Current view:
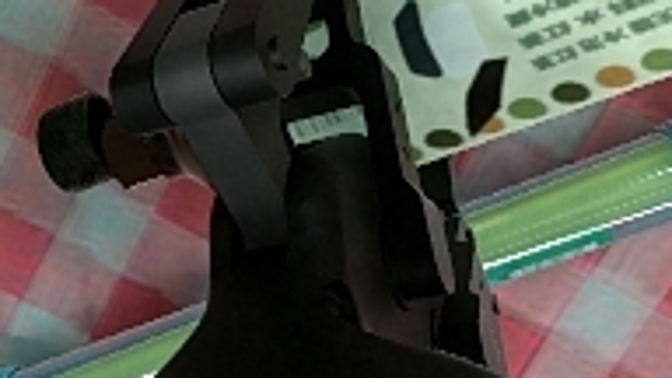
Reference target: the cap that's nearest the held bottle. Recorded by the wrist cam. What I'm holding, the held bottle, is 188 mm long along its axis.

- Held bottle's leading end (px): [121, 153]
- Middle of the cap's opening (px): [106, 132]
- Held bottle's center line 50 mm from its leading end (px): [265, 96]
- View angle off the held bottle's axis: 64°
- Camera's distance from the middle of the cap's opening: 22.8 cm
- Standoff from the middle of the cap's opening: 3.2 mm
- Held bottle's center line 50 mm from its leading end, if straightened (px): [266, 91]
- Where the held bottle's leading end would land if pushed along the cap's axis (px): [111, 157]
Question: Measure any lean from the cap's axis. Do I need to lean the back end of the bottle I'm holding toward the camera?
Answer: No.
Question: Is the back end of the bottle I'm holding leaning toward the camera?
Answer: Yes.
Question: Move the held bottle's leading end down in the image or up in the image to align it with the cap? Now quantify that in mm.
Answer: Up, 7.9 mm
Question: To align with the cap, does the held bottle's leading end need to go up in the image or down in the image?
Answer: Up
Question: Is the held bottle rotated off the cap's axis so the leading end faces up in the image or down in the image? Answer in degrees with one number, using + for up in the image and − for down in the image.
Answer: 1
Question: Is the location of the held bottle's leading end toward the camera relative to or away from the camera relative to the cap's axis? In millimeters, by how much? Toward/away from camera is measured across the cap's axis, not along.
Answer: Unclear from this view: somewhere between 8.0 mm toward and 4.0 mm away. A closer look or another angle would help.
